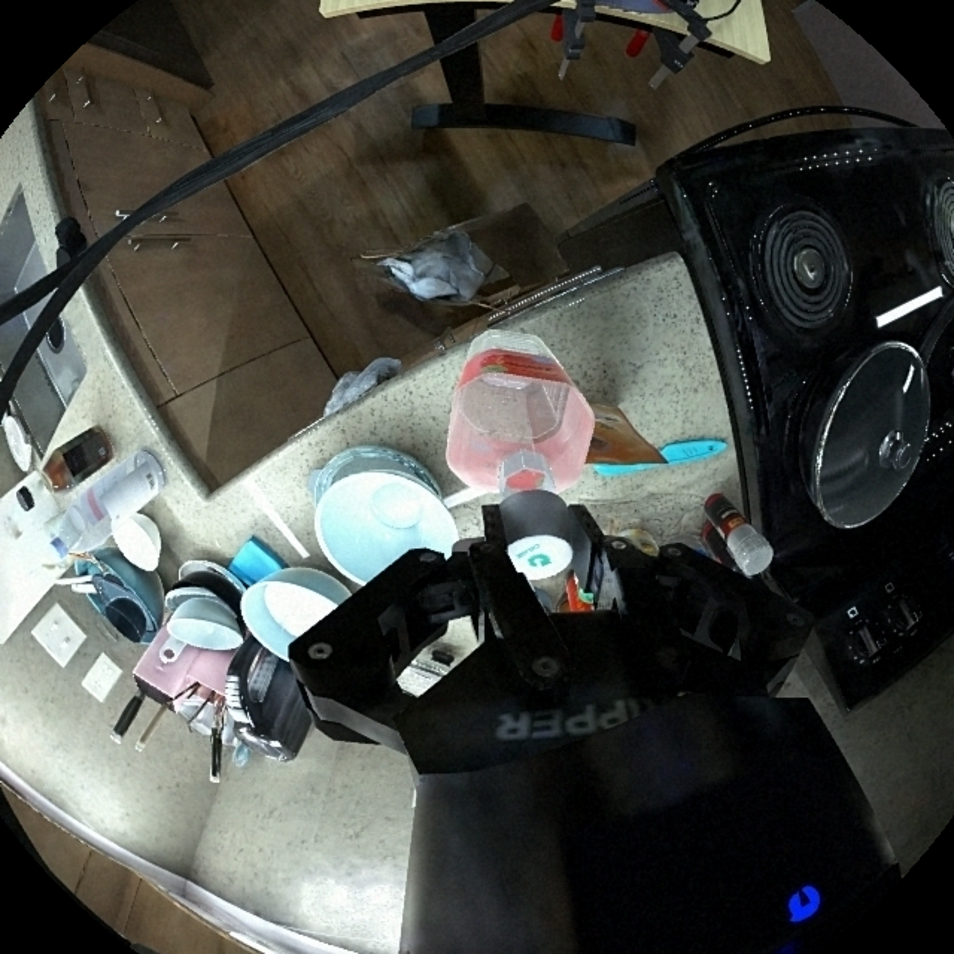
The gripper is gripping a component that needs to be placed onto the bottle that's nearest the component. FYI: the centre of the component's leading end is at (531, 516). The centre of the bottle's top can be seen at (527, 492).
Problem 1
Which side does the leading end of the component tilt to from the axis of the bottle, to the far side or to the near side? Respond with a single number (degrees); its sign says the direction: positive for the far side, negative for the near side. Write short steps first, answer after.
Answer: Leading end at (531, 516)
20 mm back along its center line: (536, 552)
If it were straight, that would be at (534, 544)
The difference has a component of 8.8 px to the far side
At about 1.96 px/mm, that's 8.8 / 1.96 = 4.5 mm
Its rear end leans asin(4.5 / 20) = 13° that way, so its leading end points to the near side
So: -13
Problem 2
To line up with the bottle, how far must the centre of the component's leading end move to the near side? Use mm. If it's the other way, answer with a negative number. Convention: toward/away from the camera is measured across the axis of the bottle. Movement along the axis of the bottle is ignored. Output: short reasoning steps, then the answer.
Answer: Leading end at (531, 516), bottle at (527, 492)
Gap along the axis ≈ 20.8 mm
Pushed straight on, it lands at (527, 492)
Its miss has a component of 0.5 px to the far side
Scale that way ≈ 1.8 px/mm
Offset = 0.5 / 1.8 = 0.3 mm
So: +0.3
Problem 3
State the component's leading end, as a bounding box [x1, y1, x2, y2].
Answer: [493, 489, 568, 540]
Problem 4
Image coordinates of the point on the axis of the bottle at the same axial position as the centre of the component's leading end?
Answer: (530, 516)
